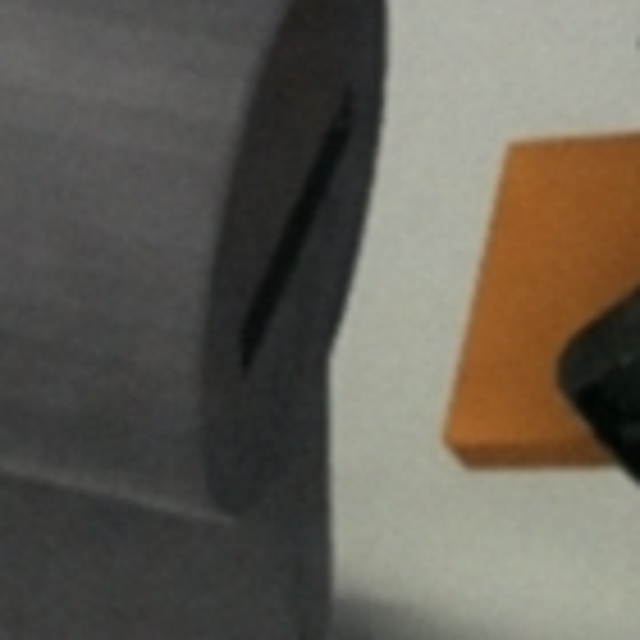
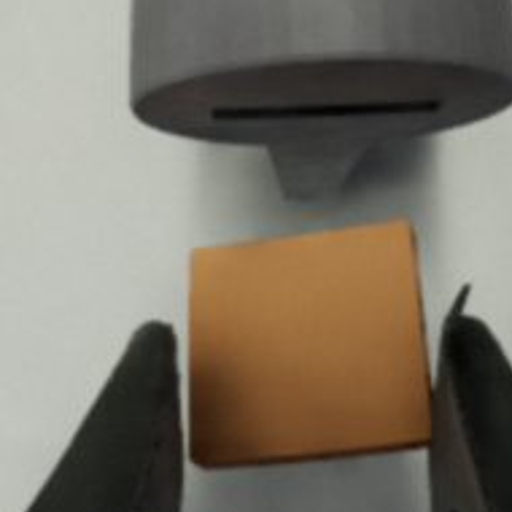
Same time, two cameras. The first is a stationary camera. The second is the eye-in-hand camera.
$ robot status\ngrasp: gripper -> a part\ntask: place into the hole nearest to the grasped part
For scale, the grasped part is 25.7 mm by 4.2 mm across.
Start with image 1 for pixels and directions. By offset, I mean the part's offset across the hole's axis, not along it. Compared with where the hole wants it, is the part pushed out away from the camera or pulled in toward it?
Pulled in

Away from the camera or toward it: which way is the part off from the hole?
toward

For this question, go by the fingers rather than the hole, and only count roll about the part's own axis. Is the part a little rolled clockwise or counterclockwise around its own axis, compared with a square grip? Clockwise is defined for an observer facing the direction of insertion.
Counterclockwise

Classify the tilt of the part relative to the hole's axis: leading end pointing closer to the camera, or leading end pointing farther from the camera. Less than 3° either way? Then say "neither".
Farther

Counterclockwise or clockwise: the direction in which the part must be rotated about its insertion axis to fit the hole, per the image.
clockwise

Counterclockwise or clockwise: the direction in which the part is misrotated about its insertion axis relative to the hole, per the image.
counterclockwise

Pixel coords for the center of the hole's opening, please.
(298,226)

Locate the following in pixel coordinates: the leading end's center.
(484,303)

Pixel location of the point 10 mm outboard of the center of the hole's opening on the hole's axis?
(428,251)

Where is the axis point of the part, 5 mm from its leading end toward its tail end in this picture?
(548,300)

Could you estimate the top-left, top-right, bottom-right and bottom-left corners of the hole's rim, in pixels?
(352,75), (353,128), (242,382), (239,331)

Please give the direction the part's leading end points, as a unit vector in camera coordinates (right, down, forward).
[-0.78, 0.02, 0.63]

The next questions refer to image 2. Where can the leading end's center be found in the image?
(301,241)

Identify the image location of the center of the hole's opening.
(327,110)

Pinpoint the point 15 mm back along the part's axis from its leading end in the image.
(307,363)

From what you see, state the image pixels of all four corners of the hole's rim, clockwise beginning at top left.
(209,108), (445,100), (438,111), (212,119)

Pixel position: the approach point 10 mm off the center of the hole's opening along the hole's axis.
(331,194)

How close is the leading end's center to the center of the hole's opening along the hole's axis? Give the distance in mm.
15.3 mm

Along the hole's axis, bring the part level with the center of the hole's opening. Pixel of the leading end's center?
(296,112)

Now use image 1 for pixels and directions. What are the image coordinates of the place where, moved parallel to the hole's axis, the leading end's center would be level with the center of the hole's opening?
(283,262)
